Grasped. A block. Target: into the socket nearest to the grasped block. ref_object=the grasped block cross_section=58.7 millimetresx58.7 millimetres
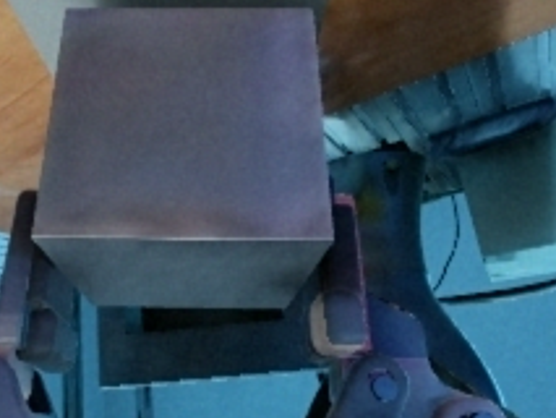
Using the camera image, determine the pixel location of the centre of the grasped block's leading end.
(190, 218)
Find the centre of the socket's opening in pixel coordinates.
(196, 250)
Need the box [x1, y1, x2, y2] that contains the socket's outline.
[118, 171, 283, 334]
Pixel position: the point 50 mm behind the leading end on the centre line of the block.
(186, 133)
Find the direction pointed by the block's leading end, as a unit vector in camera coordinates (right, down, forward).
[0.02, 0.37, 0.93]
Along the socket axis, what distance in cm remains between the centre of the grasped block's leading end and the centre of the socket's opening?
Unclear from this far: probably 2.90 to 5.00 cm. A closer look would settle it.
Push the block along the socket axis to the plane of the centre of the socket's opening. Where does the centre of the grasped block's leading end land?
(201, 249)
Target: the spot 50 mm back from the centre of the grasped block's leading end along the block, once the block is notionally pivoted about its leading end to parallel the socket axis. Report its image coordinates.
(166, 149)
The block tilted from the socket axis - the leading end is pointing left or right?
Left
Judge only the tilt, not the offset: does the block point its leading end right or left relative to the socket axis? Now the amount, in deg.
Left, 6 degrees
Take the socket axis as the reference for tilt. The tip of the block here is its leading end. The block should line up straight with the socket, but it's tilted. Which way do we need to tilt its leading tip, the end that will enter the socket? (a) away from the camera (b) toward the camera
a
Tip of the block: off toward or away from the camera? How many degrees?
Toward, 3°
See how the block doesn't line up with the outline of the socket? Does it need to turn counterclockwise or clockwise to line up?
counterclockwise
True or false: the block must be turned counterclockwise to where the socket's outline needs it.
True
